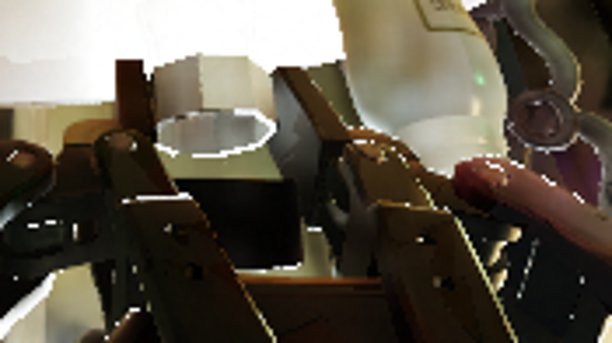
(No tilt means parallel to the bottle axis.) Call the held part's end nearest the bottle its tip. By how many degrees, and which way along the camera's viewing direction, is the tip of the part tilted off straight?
17° toward the camera
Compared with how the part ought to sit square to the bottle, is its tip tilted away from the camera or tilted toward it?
Toward it
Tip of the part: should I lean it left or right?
Left.
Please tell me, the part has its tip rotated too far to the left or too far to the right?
Too far to the right.
